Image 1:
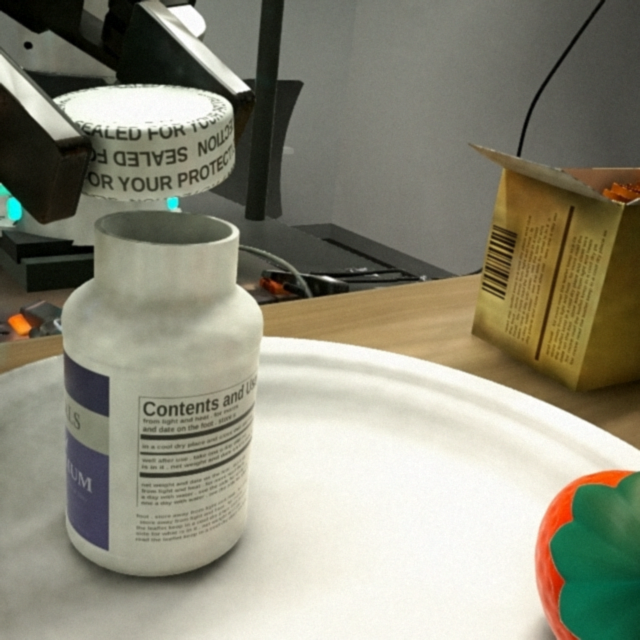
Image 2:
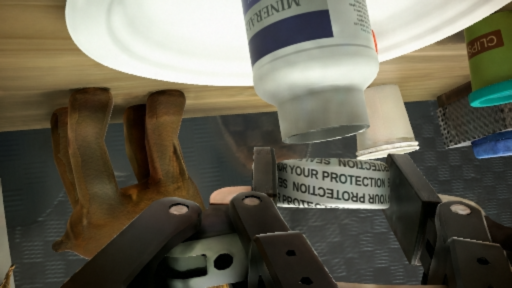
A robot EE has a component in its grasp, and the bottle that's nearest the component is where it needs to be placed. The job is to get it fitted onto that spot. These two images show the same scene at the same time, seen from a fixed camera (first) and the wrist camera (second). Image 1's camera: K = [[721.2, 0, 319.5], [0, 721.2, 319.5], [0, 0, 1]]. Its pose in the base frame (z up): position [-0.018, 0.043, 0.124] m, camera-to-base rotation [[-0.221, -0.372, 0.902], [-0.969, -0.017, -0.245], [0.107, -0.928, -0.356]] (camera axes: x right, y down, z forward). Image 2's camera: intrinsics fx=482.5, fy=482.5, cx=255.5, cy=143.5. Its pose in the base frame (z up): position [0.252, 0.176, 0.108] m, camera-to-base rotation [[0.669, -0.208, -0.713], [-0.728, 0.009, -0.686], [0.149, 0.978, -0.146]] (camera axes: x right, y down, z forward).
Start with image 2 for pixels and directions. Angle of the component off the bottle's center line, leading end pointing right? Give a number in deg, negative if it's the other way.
10

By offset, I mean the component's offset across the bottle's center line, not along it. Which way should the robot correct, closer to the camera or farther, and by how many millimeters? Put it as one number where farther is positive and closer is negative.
+6.4 mm

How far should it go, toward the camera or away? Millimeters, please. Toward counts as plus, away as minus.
-6.4 mm
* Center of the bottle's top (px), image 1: (168, 226)
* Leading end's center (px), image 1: (145, 172)
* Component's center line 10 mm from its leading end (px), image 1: (141, 128)
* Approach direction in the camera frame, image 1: [-0.11, 0.93, 0.36]
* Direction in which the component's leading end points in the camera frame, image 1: [-0.03, 0.87, 0.50]
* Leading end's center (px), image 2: (330, 162)
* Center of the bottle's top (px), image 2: (325, 134)
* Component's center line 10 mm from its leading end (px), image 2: (330, 191)
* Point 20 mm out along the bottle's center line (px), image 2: (335, 189)
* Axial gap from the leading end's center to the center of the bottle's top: 11.0 mm
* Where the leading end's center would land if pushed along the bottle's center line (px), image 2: (325, 132)
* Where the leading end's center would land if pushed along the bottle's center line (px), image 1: (144, 220)

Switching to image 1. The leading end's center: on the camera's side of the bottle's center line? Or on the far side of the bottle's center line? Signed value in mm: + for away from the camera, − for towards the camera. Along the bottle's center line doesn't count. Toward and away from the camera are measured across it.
3.7

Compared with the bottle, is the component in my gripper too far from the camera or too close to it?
It's too far from the camera.
